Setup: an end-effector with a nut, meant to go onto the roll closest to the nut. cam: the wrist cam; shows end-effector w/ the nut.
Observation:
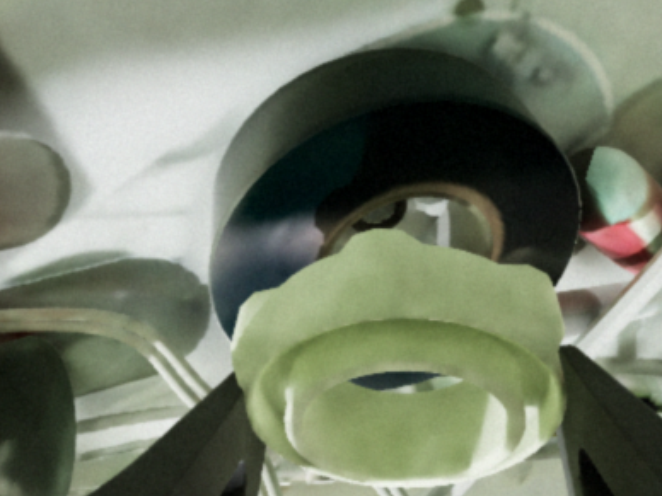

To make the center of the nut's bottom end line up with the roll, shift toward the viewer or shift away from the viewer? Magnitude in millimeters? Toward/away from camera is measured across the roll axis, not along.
5.6 mm away

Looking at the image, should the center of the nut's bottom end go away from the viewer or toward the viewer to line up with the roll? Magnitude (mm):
5.6 mm away

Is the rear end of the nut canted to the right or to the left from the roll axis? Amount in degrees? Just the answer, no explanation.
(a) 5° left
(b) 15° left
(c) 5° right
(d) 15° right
b

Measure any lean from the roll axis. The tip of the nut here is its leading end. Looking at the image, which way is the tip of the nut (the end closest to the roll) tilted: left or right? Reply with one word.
right

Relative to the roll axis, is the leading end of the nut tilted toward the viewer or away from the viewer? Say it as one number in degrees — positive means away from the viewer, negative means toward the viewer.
-2

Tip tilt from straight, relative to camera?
2° toward the camera.

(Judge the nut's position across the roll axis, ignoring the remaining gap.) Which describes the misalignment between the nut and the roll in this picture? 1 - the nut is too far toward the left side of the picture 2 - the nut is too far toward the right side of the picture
1

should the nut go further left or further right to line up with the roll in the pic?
further right
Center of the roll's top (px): (408, 265)
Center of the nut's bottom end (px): (404, 341)
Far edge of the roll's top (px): (443, 377)
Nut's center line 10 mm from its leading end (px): (405, 401)
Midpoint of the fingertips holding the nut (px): (409, 383)
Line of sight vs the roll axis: 48°
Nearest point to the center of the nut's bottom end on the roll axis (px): (438, 351)
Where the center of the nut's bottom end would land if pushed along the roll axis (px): (378, 254)
